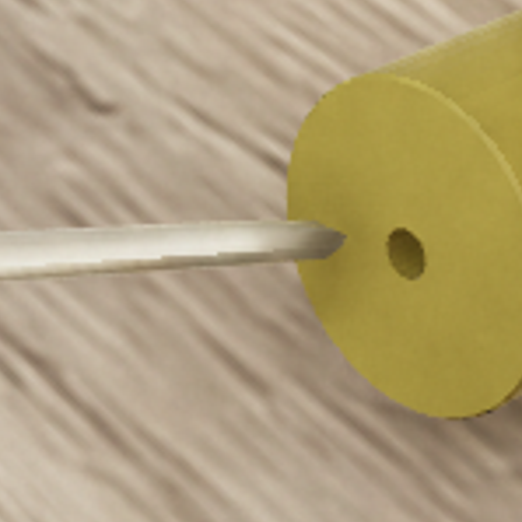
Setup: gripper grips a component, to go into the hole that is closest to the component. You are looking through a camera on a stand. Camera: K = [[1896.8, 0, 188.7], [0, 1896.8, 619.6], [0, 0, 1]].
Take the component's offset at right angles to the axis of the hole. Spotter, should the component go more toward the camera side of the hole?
Yes
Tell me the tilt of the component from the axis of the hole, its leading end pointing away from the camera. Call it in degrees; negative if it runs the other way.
11
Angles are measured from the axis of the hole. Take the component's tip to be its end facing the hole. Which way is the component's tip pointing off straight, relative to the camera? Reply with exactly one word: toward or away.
away
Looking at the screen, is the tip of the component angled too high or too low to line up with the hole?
Too low
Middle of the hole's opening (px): [406, 254]
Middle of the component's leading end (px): [342, 238]
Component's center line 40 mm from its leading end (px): [85, 251]
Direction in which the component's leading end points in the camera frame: [0.72, -0.17, 0.67]
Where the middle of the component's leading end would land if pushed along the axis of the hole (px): [349, 234]
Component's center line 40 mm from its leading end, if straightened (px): [76, 360]
